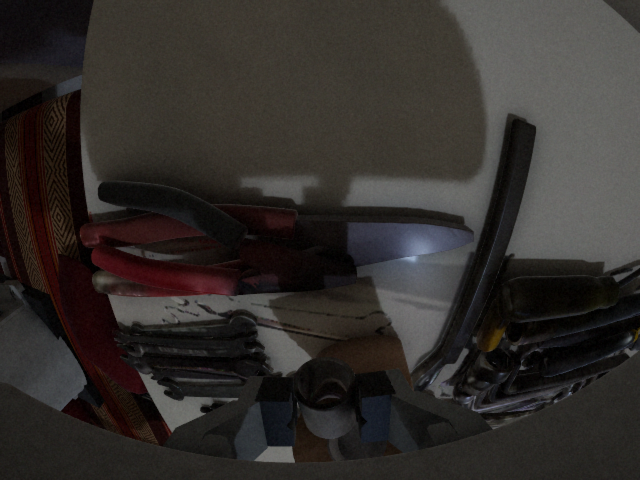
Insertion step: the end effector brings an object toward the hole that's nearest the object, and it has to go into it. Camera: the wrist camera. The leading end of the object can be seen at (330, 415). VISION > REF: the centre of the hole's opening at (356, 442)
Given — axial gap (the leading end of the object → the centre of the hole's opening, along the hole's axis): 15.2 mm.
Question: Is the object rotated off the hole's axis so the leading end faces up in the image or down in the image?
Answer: down
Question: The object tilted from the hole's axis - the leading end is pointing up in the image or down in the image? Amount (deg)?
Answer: 22° down
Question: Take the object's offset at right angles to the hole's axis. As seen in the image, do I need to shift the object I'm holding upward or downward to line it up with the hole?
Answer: downward
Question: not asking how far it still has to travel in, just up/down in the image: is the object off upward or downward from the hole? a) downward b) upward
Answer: b
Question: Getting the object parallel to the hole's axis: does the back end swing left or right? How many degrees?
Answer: 10° left
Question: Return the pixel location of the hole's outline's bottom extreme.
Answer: (357, 469)
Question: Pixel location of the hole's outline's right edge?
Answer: (385, 440)
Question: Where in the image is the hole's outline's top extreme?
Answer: (355, 416)
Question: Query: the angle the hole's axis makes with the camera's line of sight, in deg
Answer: 10
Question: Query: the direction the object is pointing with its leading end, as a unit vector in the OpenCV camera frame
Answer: [0.11, 0.88, 0.47]
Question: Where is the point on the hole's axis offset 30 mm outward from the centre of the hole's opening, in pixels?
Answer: (339, 446)
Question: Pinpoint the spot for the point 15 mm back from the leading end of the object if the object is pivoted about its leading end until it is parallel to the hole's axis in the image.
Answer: (319, 413)
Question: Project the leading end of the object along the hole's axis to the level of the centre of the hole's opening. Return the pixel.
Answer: (339, 417)
